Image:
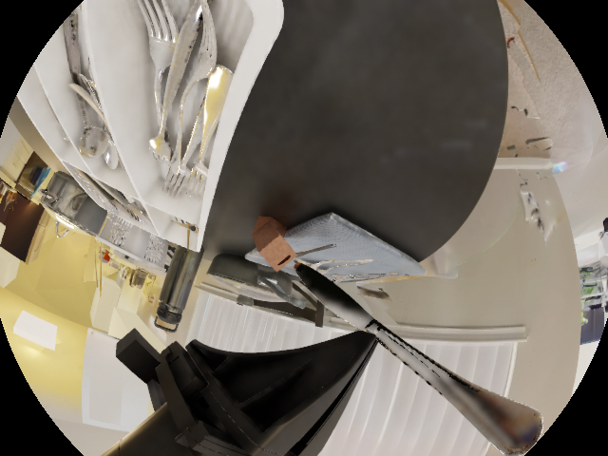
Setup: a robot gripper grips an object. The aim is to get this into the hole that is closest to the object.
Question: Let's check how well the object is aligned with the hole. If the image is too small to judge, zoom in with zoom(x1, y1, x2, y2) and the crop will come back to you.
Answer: zoom(240, 220, 340, 320)
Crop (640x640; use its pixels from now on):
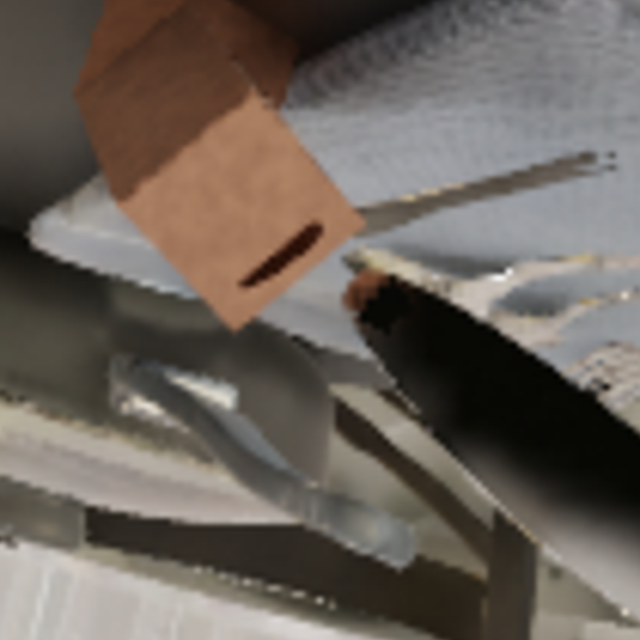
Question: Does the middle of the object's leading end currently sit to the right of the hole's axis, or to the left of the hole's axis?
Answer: right
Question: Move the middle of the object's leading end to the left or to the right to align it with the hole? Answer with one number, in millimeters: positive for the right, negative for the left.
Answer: -3.7
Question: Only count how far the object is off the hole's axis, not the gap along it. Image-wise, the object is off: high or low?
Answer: High
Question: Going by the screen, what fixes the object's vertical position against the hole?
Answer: Bring it lower
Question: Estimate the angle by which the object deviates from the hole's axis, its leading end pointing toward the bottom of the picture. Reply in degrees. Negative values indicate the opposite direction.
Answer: 4
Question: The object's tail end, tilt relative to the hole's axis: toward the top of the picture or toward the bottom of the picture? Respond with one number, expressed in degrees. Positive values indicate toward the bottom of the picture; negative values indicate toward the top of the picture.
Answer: -4
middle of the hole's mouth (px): (282, 258)
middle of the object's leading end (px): (353, 280)
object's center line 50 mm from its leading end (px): (511, 415)
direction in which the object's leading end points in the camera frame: [-0.43, -0.20, 0.88]
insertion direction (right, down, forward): [-0.34, -0.28, 0.90]
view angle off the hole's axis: 29°
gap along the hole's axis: 30.1 mm
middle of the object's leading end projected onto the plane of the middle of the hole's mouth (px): (301, 206)
